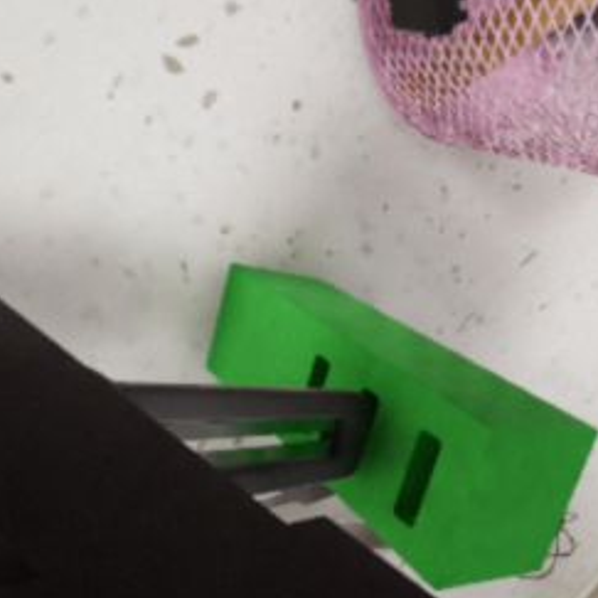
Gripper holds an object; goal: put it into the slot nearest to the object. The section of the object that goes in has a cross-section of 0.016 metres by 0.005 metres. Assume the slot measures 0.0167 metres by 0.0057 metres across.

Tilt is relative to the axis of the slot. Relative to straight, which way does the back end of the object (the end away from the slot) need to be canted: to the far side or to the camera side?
Far side
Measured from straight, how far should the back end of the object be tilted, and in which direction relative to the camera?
22°, away from the camera
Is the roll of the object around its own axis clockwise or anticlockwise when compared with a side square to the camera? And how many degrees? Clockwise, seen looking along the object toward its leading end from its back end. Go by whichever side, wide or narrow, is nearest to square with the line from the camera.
clockwise, 16°
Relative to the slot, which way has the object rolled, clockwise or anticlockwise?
anticlockwise
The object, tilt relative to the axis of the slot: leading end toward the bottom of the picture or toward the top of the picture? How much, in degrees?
up, 3°
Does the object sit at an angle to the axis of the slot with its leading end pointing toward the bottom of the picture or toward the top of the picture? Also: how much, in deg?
up, 3°
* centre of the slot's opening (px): (359,432)
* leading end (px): (355,432)
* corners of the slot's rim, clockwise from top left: (363,385), (381,398), (355,479), (339,464)
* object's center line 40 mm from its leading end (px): (207,444)
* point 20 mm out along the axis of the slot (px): (267,431)
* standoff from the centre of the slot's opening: 1.1 mm
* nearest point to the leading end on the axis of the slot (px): (354,432)
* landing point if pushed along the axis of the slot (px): (360,432)
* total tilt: 22°
